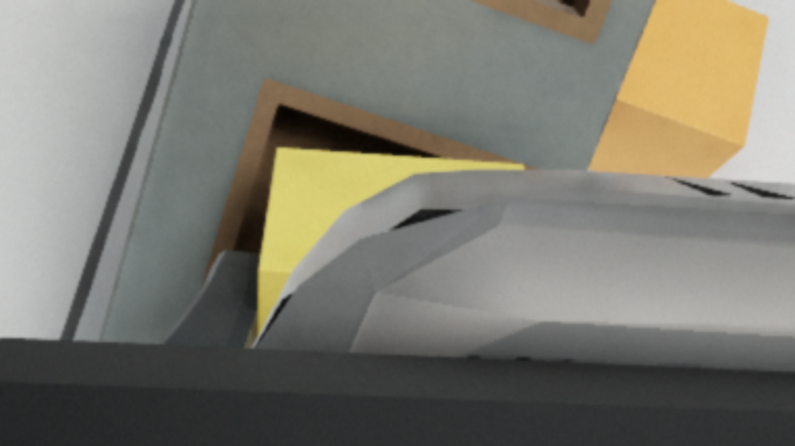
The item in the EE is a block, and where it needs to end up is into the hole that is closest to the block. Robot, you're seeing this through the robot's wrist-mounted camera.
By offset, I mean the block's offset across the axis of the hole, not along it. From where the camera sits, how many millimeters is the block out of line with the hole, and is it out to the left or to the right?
5 mm, to the right

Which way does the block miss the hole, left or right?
right

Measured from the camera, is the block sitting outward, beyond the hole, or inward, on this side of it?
Inward

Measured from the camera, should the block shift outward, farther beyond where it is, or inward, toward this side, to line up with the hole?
Outward

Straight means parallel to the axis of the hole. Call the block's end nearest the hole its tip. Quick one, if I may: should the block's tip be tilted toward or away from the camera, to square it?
Away

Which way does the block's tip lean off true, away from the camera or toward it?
Toward

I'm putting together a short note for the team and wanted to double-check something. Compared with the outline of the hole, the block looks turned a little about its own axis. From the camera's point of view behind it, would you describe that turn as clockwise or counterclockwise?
Counterclockwise

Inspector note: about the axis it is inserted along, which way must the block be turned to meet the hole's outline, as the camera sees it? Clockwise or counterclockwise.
clockwise
